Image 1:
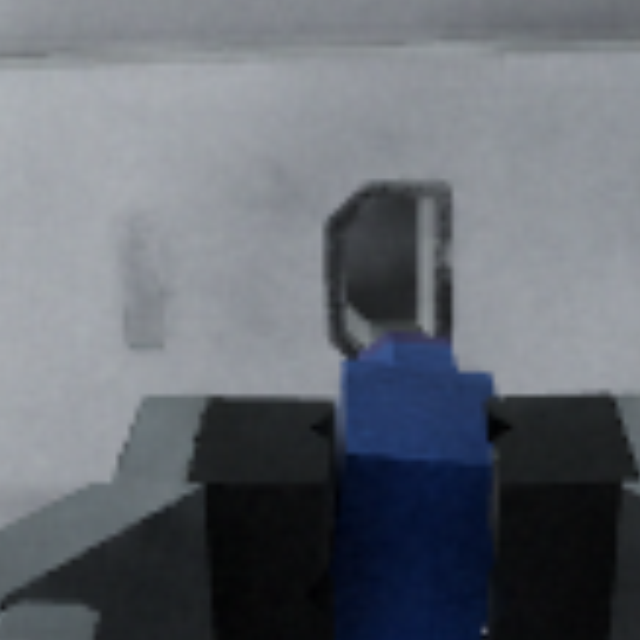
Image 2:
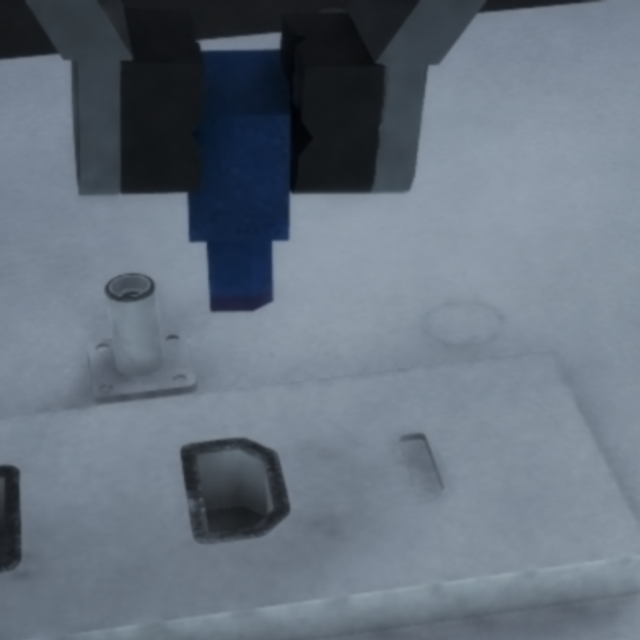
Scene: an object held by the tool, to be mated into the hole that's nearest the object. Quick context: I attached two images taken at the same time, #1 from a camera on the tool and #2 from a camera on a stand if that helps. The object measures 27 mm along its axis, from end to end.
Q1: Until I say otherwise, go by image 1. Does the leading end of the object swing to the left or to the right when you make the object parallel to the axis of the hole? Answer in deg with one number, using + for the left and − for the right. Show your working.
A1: Leading end at x=391, y=420
20 mm back along its center line: x=412, y=532
If it were straight, that would be at x=420, y=524
The difference has a component of 9.6 px to the left
At about 12.84 px/mm, that's 9.6 / 12.84 = 0.7 mm
Its tail end leans asin(0.7 / 20) = 2° that way, so its leading end points to the right
Answer: 2
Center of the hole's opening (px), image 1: x=389, y=279
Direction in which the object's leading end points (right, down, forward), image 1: [-0.06, -0.29, 0.96]
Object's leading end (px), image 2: x=242, y=278
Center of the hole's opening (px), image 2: x=235, y=487
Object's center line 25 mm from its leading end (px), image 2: x=234, y=99
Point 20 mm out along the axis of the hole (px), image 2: x=225, y=374
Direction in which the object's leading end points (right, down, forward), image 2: [0.01, 0.80, 0.60]
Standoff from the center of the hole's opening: 33.6 mm
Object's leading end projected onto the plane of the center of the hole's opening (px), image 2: x=257, y=475
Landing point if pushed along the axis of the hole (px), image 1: x=358, y=299
